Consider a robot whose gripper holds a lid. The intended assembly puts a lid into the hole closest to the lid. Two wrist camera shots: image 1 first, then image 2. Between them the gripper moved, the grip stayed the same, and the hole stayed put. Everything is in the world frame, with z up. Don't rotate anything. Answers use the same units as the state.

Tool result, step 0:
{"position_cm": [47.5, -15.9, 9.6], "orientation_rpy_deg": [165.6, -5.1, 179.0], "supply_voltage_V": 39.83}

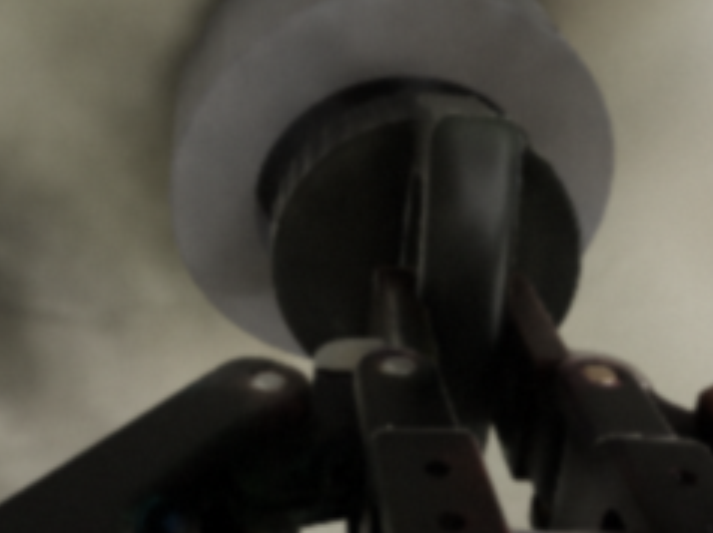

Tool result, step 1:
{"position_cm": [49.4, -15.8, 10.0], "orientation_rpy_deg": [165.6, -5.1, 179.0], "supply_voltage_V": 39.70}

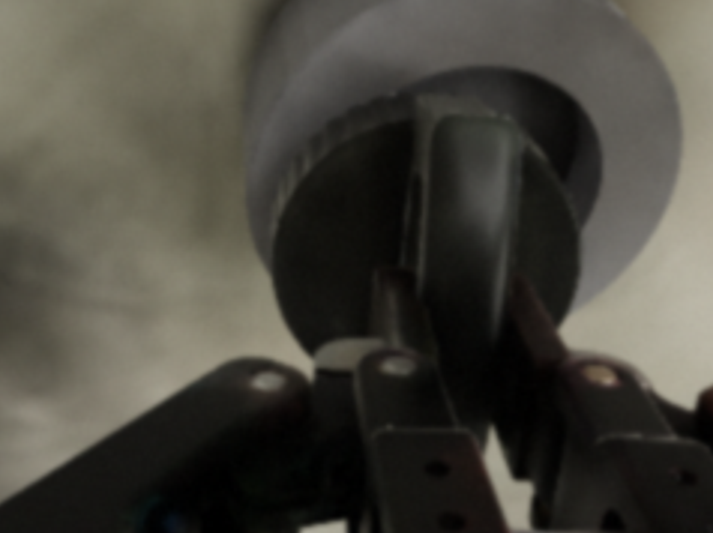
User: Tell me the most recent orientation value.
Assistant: [165.6, -5.1, 179.0]
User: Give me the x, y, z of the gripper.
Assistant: [49.4, -15.8, 10.0]
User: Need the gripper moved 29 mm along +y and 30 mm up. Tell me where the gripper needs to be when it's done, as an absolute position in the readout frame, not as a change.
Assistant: [49.4, -12.9, 13.0]
